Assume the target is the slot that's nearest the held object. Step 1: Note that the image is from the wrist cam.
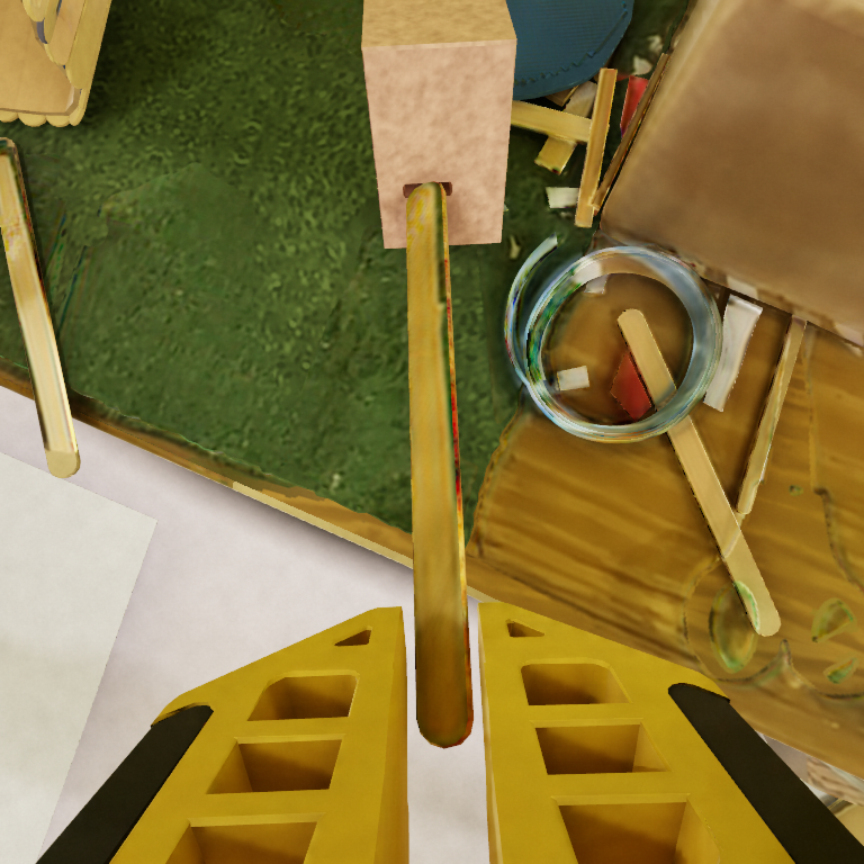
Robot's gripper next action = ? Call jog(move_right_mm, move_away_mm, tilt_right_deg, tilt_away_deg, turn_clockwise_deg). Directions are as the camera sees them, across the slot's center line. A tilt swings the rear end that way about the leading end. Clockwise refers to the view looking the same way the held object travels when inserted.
jog(0.5, 1.5, 1, -13, 27)

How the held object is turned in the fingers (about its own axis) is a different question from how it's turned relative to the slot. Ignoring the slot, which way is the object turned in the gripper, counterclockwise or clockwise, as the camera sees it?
It's turned counterclockwise in the gripper.

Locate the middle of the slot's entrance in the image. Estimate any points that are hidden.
[427, 189]

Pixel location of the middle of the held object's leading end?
[425, 184]

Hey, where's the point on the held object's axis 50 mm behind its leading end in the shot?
[432, 380]

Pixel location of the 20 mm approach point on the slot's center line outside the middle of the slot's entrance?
[431, 244]

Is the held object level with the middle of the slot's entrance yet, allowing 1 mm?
Yes

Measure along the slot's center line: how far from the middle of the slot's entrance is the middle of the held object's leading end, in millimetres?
0 mm

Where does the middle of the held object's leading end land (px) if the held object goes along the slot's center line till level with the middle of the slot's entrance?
[425, 184]
